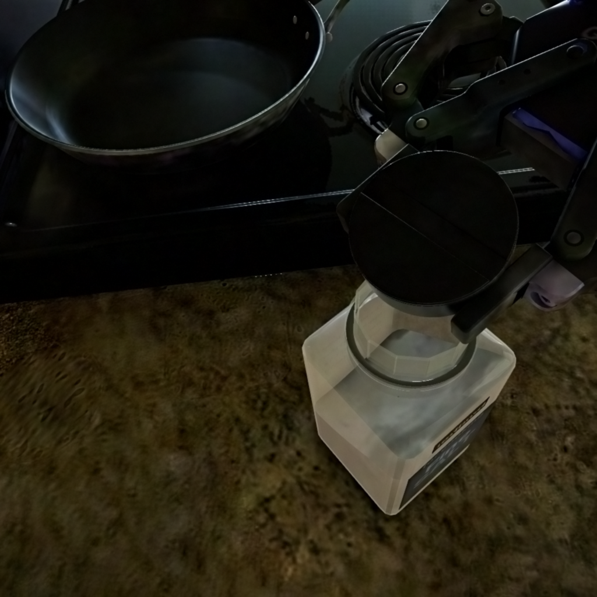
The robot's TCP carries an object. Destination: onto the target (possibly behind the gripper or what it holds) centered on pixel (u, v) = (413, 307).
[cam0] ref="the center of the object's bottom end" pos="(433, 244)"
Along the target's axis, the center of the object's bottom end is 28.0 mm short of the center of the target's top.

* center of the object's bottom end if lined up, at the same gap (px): (421, 264)
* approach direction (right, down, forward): [0.10, 0.56, 0.83]

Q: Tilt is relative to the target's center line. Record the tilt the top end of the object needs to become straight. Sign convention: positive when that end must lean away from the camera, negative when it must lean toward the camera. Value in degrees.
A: 20°

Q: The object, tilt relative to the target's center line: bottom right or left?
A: right

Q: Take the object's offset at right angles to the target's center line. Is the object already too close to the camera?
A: No

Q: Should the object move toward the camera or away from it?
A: toward

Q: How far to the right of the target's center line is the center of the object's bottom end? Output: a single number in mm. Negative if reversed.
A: 3
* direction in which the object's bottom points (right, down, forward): [0.32, 0.26, 0.91]
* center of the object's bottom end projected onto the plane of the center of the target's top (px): (424, 288)
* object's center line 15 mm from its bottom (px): (429, 228)
